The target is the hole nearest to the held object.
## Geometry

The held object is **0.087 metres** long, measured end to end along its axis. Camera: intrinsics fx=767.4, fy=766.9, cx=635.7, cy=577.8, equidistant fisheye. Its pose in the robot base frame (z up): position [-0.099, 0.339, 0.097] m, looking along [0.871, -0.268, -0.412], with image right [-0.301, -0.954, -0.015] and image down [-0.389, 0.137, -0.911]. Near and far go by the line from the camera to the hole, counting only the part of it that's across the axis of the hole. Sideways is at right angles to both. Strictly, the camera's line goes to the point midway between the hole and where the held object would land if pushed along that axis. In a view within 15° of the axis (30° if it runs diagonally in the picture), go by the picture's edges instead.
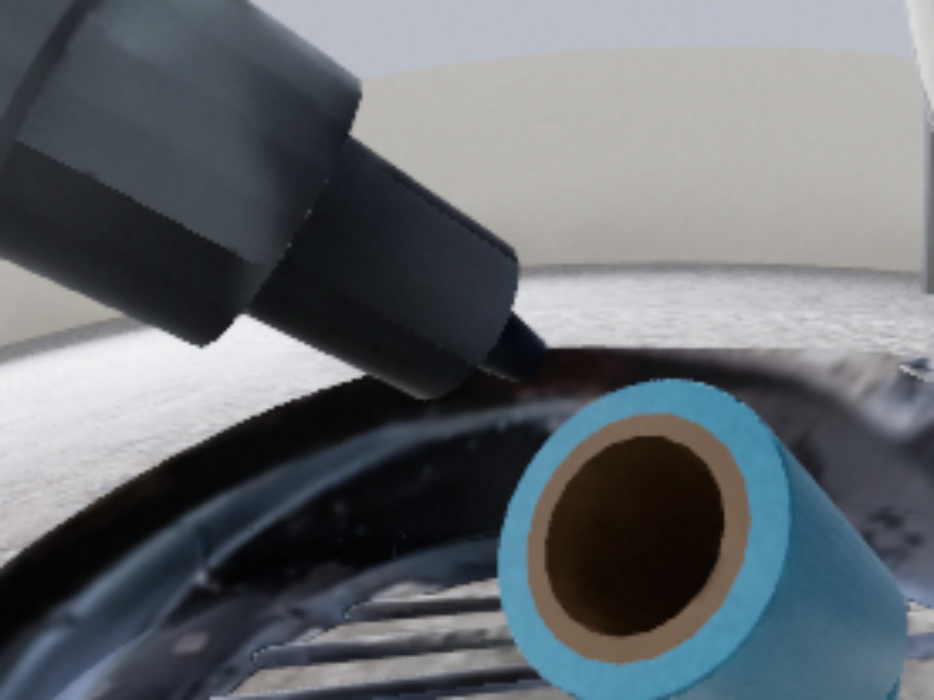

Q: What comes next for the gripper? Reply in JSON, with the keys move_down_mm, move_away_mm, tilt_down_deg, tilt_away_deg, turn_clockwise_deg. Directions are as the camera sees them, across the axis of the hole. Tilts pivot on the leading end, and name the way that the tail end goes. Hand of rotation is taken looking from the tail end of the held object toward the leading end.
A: {"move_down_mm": 8.0, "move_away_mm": 3.9, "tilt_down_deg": -3, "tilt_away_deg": -3, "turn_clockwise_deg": 0}

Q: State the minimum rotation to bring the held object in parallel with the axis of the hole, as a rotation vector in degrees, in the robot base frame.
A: [3, -1, 3]

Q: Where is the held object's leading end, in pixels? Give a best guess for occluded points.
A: [528, 360]

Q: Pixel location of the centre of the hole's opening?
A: [628, 532]

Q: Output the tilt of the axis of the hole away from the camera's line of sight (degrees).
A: 36.2°

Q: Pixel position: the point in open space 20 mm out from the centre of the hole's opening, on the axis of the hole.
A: [511, 466]

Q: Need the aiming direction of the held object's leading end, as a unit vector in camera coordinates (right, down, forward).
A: [0.56, 0.23, 0.79]

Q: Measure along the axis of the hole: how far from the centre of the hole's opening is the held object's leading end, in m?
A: 0.028 m

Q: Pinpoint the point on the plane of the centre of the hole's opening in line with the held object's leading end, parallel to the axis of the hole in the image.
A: [695, 487]

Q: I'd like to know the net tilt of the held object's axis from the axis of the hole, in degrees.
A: 4.0°
